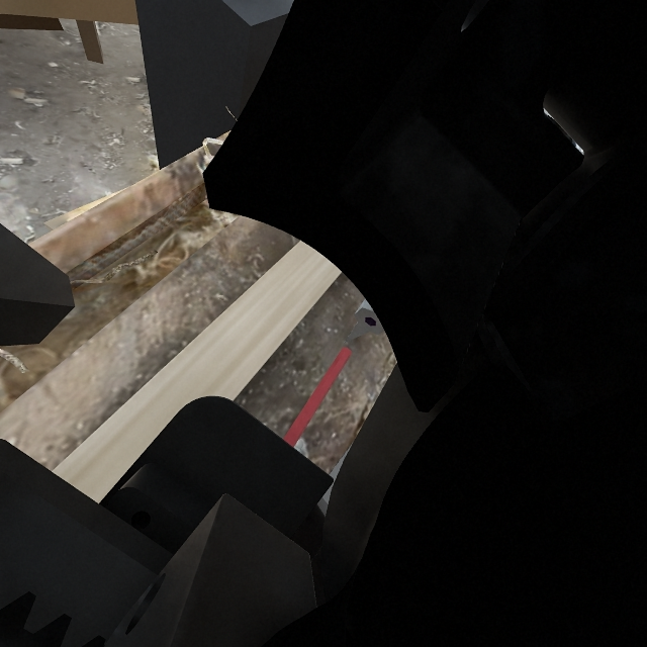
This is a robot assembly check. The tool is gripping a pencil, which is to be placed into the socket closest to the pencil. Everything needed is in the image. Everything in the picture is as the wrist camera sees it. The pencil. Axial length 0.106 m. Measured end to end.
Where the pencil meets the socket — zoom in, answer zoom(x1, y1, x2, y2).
zoom(300, 290, 410, 400)
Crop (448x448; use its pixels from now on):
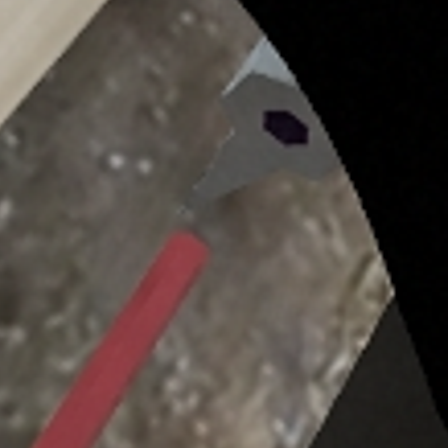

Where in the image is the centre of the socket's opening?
[285, 128]

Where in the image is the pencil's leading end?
[191, 246]

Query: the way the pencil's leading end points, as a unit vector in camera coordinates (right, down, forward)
[0.51, -0.69, 0.51]

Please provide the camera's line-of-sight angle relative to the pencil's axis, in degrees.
61°

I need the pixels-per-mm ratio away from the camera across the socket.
4.2

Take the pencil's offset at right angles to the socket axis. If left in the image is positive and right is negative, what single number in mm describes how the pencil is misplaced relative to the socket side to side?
+2.0 mm

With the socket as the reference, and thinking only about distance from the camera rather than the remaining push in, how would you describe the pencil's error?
Further from the camera than the target
